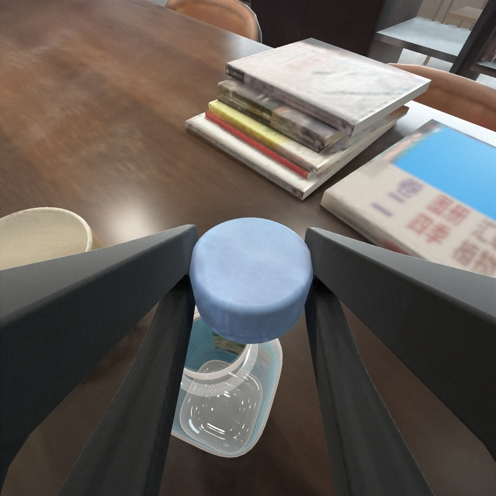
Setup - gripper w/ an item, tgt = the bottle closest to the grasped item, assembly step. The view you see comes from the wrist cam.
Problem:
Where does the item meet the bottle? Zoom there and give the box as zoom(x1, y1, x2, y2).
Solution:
zoom(190, 170, 430, 410)
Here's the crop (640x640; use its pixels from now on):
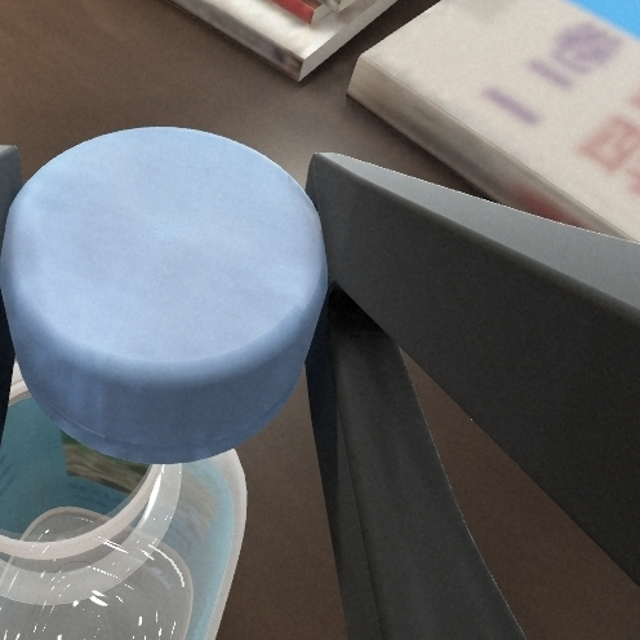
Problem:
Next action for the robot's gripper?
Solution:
Swing the item's upper end 4° nearer to the camera, pivoting on its lower end. Move the item 12.4 mm to the left and 5.3 mm nearer to the camera. Then push it straight on.
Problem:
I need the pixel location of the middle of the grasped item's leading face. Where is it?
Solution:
(160, 325)
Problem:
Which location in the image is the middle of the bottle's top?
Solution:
(48, 417)
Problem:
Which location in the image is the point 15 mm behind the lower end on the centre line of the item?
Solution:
(164, 236)
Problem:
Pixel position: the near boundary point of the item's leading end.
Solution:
(172, 467)
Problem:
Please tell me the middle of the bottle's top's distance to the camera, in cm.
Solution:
8.6 cm
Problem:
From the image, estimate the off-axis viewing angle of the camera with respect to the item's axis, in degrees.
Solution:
33°
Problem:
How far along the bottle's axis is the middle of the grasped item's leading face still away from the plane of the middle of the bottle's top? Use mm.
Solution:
10.3 mm
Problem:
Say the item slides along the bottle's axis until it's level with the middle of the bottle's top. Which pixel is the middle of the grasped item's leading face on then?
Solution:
(156, 368)
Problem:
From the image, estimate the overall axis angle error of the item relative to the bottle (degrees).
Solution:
4°
